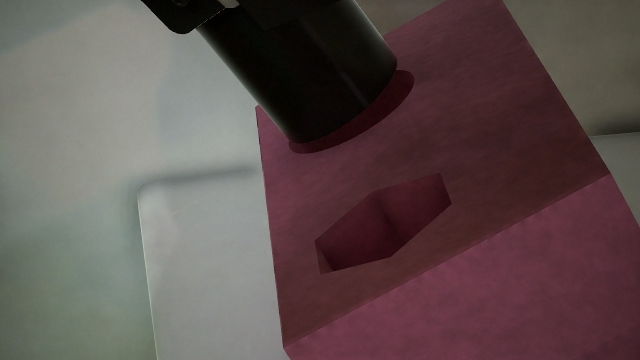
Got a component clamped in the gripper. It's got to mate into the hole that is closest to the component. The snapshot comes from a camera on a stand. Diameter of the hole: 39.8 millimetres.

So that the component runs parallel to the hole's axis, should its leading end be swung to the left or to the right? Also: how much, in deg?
left, 7.3 deg

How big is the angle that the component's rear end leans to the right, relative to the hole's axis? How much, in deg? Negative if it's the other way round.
-7.3

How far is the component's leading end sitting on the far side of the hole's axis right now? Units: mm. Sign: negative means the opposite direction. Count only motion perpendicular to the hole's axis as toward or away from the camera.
0.5

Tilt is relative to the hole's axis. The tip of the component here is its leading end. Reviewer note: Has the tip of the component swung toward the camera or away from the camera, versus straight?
The tip has swung 1.6° away from the camera.
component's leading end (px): x=342, y=97
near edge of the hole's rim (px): x=363, y=132
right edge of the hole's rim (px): x=412, y=74
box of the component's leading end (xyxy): [287, 52, 398, 144]
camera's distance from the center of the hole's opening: 48.4 cm
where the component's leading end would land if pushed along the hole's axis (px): x=349, y=111
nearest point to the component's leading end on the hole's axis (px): x=343, y=97
